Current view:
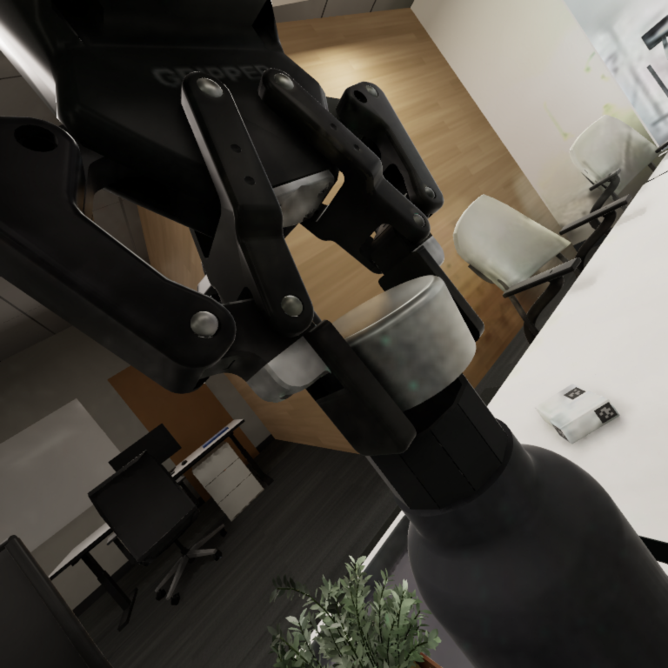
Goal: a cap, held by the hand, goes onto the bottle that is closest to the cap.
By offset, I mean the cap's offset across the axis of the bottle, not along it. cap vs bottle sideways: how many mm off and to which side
5.1 mm, right
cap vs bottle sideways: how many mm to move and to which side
5.1 mm, left
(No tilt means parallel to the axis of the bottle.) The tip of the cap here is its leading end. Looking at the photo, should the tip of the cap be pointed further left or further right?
It should be pointed further right.
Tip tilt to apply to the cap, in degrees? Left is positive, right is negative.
-6°
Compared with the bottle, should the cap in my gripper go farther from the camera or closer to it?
It should go farther from the camera.
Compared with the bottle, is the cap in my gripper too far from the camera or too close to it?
It's too close to the camera.
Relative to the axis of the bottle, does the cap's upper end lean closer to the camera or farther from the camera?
Closer
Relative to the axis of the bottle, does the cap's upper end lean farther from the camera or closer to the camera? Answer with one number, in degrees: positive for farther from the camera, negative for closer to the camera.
-6
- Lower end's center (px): [401, 373]
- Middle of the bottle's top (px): [409, 408]
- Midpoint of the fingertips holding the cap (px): [436, 393]
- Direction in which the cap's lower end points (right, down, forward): [0.51, 0.85, 0.16]
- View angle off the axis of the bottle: 69 degrees
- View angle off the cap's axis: 69 degrees
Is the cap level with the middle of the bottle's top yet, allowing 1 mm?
No
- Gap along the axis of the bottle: 12.3 mm
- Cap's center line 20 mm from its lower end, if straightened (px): [366, 325]
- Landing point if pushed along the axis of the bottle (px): [423, 402]
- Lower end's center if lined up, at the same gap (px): [388, 380]
